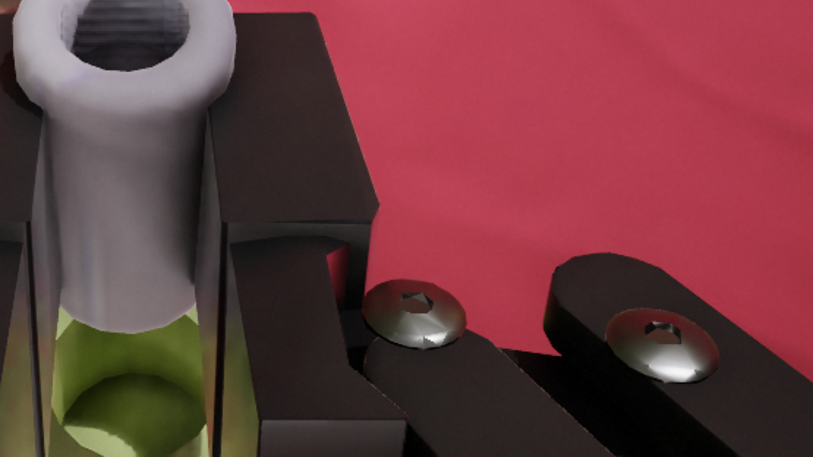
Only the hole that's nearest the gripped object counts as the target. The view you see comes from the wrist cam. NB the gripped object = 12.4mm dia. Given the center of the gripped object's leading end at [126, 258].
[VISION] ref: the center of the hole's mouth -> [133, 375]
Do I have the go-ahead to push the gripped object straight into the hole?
No. Shift the gripped object 2 mm nearer to the camera. Then push it straight in.
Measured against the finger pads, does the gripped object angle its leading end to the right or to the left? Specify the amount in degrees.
0 degrees
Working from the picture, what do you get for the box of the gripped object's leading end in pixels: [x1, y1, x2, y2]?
[37, 184, 215, 338]
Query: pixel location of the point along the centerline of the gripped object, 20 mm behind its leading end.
[124, 75]
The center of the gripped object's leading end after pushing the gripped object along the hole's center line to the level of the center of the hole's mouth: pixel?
[129, 354]
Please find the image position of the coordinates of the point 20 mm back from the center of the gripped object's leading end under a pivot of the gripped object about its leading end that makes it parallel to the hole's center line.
[119, 78]
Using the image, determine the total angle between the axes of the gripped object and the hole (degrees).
1 degree
